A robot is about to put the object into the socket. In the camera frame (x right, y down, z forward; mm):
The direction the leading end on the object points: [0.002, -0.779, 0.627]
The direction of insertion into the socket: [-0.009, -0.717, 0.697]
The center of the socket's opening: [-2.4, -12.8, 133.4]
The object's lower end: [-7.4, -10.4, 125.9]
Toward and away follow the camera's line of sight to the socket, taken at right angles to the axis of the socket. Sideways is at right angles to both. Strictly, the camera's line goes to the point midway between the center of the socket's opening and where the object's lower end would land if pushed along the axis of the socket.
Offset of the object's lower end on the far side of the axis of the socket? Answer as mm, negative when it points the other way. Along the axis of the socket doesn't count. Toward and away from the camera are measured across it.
-3
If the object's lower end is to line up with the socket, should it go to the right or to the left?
right
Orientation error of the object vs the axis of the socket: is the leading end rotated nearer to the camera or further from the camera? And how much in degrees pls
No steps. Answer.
nearer, 5°
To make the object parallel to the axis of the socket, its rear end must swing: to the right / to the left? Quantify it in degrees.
0°
